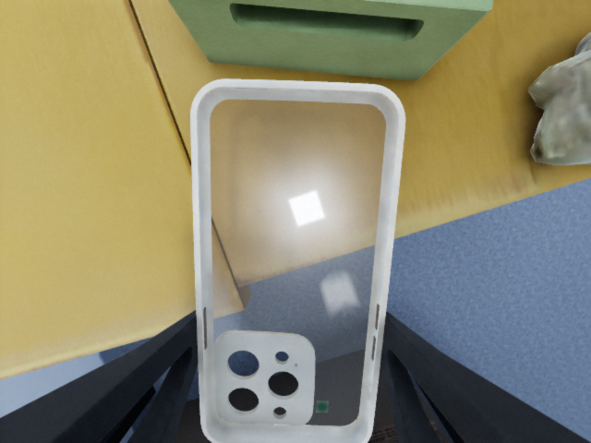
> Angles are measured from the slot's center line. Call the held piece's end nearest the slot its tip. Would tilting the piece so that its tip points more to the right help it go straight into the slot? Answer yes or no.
yes

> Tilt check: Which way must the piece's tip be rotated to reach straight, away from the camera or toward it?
The tip must be rotated 4° away from the camera.

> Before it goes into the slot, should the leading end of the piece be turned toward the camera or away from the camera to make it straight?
away

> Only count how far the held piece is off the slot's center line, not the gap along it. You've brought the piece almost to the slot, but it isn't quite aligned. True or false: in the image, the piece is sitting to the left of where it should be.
True

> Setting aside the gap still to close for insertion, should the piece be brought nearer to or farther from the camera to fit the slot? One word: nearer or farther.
farther
